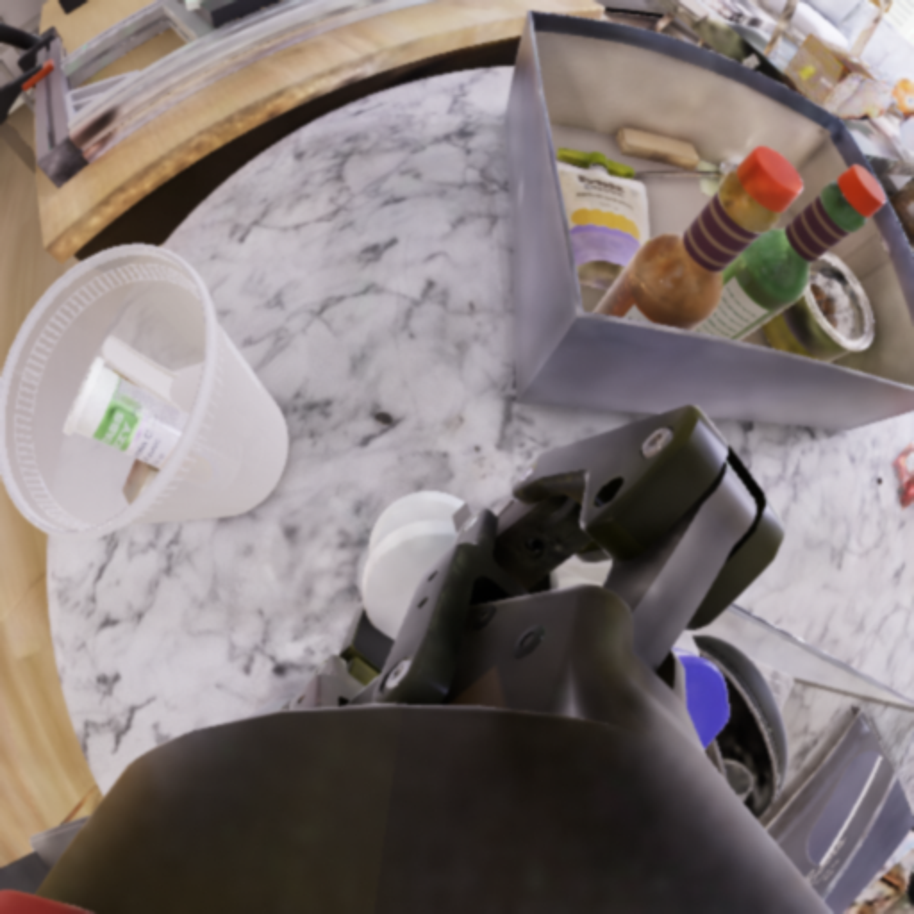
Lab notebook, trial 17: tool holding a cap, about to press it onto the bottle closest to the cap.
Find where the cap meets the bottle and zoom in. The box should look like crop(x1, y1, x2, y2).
crop(330, 430, 590, 690)
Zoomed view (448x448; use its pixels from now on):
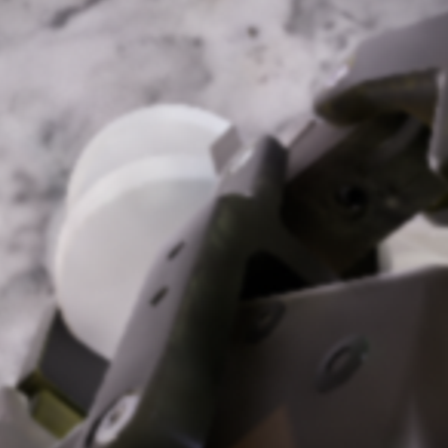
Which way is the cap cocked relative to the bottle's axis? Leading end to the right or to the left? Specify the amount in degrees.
Unclear from this view: somewhere between 60 deg left and 9 deg right. A closer look or another angle would help.
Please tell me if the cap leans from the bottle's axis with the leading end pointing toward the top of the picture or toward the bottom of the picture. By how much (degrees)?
Can't tell exactly from this view: probably between 83 deg up and 14 deg up. A closer look or another angle would help.
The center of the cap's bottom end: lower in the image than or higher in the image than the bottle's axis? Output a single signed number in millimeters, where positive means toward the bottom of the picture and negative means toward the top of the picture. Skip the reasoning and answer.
8.7
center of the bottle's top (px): (171, 214)
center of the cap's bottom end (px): (172, 259)
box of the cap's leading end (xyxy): [56, 153, 282, 352]
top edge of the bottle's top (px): (172, 120)
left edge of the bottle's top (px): (77, 213)
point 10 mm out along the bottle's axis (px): (172, 216)
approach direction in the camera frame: [-0.06, 0.17, 0.98]
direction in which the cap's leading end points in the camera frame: [-0.19, -0.24, 0.95]
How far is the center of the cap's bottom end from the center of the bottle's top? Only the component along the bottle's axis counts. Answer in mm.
Hard to tell from nearly end-on: probably 6 to 24 mm. A side view would help.
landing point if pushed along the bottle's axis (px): (171, 254)
